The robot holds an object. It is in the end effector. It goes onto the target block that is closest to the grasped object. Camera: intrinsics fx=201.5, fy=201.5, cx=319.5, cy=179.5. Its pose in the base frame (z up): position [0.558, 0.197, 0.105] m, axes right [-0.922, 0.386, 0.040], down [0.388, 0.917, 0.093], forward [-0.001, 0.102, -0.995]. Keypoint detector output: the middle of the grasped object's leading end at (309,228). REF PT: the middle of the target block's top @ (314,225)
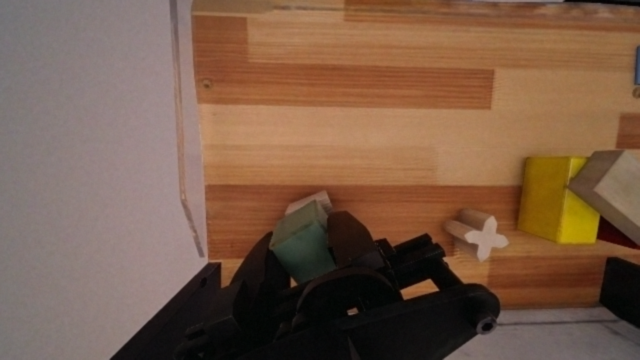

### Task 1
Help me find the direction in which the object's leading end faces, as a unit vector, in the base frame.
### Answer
[-0.05, -0.14, -0.99]

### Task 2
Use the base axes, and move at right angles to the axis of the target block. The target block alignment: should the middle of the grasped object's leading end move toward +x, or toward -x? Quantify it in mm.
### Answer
-x, 3.5 mm

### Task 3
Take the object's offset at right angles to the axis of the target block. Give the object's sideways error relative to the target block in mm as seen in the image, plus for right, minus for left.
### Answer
-3.5 mm

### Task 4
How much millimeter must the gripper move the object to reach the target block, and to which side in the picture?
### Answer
3.5 mm to the right

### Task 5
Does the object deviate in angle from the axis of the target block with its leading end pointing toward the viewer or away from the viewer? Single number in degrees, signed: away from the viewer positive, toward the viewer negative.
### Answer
-8.7

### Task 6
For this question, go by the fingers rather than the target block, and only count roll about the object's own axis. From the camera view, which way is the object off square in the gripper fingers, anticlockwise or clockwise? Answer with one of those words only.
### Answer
anticlockwise

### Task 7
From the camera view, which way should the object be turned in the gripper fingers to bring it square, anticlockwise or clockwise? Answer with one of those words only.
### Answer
clockwise

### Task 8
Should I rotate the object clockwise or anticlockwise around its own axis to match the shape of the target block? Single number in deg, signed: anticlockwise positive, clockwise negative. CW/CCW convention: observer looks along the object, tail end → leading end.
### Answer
-10.5

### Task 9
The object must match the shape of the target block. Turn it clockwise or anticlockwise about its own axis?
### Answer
clockwise

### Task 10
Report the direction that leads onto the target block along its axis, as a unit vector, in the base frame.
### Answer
[0.00, 0.00, -1.00]
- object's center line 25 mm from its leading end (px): (308,251)
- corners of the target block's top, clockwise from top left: (283,213), (328,196), (344,237), (301,254)
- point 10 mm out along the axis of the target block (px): (314,231)
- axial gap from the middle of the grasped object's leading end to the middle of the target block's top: 3.1 mm
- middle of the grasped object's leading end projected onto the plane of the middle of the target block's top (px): (309,226)
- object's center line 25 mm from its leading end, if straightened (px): (308,244)
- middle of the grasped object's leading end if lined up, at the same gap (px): (314,227)
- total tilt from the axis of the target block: 8.7°
